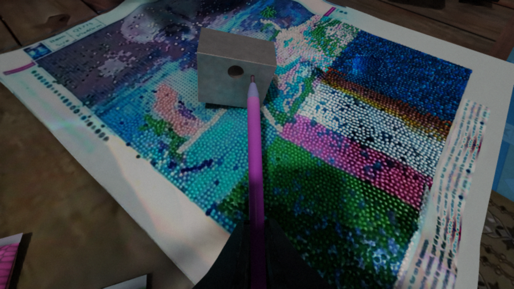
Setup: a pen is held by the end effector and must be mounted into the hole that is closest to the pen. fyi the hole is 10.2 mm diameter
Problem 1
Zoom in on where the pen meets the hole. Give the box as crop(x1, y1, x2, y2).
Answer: crop(200, 30, 300, 130)
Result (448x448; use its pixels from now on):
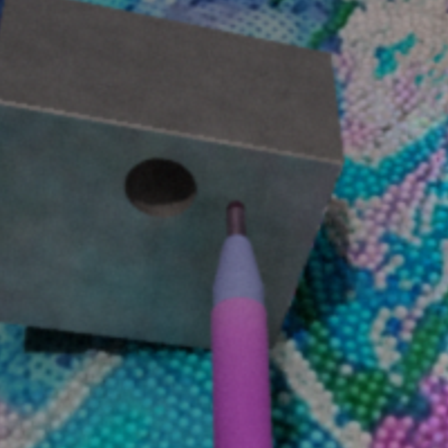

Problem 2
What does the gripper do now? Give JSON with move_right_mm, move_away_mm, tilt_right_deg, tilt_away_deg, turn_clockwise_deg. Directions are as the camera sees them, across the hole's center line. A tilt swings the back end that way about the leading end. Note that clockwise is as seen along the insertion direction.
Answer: {"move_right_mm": -10.4, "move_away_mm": 3.4, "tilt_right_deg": 0, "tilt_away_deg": -11, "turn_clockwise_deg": 0}

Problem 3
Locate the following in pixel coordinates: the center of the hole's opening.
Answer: (160, 188)

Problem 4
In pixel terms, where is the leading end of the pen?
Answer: (235, 205)

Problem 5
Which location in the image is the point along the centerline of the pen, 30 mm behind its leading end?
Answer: (241, 407)

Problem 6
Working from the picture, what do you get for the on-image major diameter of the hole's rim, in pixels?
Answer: 72 px

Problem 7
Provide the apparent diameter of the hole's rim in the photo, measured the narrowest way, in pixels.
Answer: 58 px

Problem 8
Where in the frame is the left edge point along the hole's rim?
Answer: (124, 188)

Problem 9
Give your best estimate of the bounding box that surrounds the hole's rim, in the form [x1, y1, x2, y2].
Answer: [124, 158, 196, 217]

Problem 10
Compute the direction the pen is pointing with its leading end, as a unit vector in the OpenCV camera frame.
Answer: [-0.03, -0.95, 0.33]

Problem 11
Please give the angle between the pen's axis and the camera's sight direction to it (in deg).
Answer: 52°

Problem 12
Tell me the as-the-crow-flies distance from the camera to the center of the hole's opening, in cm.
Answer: 13.4 cm

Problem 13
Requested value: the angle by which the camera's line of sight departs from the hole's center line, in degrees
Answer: 40°

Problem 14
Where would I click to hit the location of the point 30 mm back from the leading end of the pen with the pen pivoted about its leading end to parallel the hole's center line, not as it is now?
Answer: (242, 382)

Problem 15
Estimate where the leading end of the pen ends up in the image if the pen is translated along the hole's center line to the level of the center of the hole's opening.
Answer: (234, 170)

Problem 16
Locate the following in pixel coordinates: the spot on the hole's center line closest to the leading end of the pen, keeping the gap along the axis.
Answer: (159, 224)

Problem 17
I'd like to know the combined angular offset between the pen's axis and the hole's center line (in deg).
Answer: 11°
